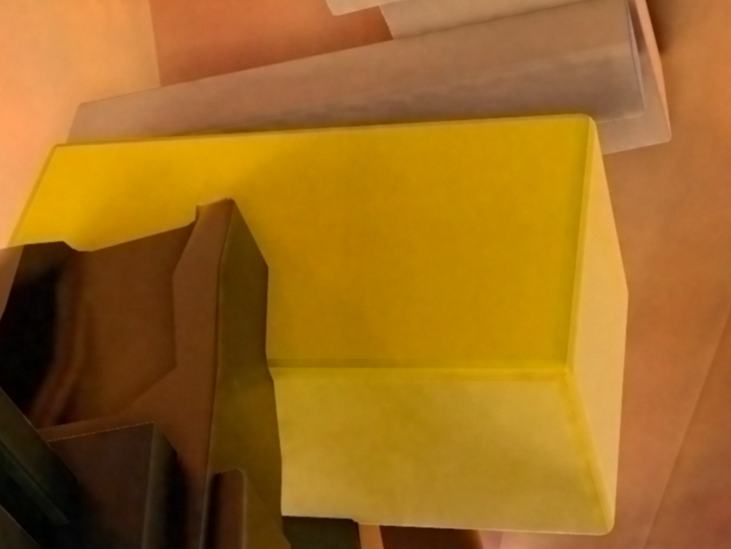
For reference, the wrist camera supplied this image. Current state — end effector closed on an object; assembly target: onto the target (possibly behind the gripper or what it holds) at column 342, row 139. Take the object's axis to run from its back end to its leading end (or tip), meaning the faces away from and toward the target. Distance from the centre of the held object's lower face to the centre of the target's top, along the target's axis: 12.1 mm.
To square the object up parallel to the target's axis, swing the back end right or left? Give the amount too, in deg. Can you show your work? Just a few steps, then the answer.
Leading end at (341, 217)
20 mm back along its center line: (303, 370)
If it were straight, that would be at (326, 365)
The difference has a component of 21.5 px left
At about 10.04 px/mm, that's 21.5 / 10.04 = 2.1 mm
Its back end leans asin(2.1 / 20) = 6° that way, so its leading end points right
=> Right, 6°
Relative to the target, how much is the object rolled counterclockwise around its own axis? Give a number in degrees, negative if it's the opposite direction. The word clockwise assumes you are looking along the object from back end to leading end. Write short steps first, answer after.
Across its leading end, its midline runs from (103, 225) to (614, 207)
Matched to the target, that would run from (108, 232) to (612, 199)
So it's rolled about 3° clockwise
=> -3
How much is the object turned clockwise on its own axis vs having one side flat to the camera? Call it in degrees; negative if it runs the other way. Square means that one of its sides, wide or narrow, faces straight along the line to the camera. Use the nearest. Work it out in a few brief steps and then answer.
Across its leading end, its midline runs from (103, 225) to (614, 207)
Square to the camera, that would run from (78, 152) to (602, 281)
So it's rolled about 25° counterclockwise
=> -25
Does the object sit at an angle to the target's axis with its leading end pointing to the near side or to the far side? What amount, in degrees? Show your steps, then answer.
If it were straight, the object would be seen about 48° from end-on
It's seen about 53° from end-on
Its back end leans 53 - 48 = 5° to the far side, so its leading end points to the near side
=> Near side, 5°
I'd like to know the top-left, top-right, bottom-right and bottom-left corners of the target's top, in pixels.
(57, 157), (633, 46), (649, 120), (99, 218)
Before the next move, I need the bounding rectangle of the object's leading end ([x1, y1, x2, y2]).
[47, 107, 630, 299]
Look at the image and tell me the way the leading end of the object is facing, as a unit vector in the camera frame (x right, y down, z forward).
[0.18, -0.77, 0.62]
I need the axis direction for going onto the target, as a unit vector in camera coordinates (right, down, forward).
[0.06, -0.73, 0.68]
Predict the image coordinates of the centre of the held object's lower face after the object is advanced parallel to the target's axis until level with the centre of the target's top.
(350, 140)
